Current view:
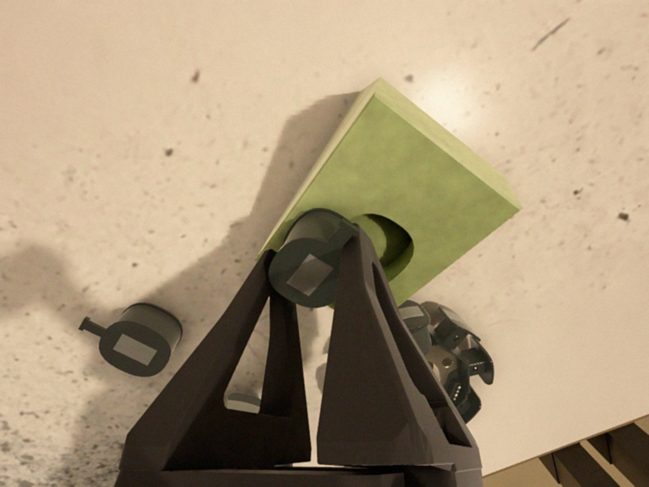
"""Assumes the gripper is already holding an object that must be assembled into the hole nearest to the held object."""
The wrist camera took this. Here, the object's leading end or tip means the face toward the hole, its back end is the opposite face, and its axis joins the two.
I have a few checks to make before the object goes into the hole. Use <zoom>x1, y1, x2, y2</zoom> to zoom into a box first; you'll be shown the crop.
<zoom>220, 140, 550, 470</zoom>
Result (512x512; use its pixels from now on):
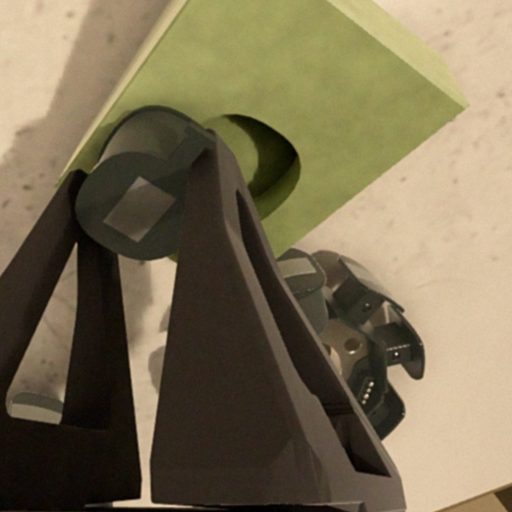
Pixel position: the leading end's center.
(157, 160)
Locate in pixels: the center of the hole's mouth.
(229, 176)
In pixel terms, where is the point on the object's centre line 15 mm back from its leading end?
(143, 196)
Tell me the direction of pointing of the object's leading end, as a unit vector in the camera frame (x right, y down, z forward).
[0.21, -0.58, 0.79]
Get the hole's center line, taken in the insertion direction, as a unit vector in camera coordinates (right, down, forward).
[0.19, -0.56, 0.80]
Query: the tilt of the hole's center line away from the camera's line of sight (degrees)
36.3
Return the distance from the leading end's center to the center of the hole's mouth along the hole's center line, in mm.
0.4
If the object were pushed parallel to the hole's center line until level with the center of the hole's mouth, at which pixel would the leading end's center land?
(157, 159)
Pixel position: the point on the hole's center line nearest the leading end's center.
(228, 177)
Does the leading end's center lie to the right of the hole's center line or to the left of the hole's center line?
left
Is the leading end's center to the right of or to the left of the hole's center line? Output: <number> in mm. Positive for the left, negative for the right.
19.3
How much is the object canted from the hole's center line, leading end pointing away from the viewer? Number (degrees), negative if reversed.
-1.6
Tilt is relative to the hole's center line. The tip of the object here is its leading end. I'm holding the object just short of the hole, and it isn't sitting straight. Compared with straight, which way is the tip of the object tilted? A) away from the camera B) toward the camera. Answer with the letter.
B
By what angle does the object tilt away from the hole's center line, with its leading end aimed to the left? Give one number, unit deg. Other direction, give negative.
-0.5
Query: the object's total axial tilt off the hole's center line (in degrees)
1.7
